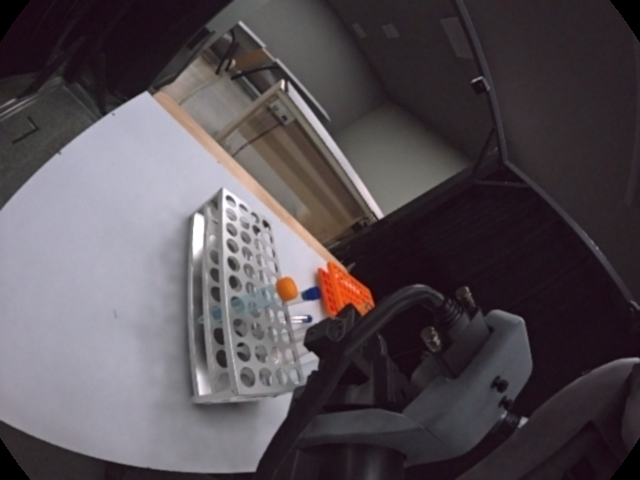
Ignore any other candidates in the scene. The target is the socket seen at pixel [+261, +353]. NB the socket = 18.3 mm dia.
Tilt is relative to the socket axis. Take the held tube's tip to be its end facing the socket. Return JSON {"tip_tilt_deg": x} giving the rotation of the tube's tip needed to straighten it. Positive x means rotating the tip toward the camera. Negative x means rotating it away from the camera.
{"tip_tilt_deg": -2.9}
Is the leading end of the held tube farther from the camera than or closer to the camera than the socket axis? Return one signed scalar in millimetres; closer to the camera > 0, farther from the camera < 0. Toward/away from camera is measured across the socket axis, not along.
6
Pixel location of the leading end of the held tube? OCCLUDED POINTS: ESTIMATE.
(274, 360)
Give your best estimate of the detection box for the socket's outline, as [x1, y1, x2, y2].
[254, 344, 268, 363]
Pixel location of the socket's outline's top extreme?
(258, 344)
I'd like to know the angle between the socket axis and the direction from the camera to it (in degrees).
49.1°
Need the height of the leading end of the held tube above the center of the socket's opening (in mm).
17 mm
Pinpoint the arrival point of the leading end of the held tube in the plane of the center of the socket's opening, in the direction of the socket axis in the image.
(260, 364)
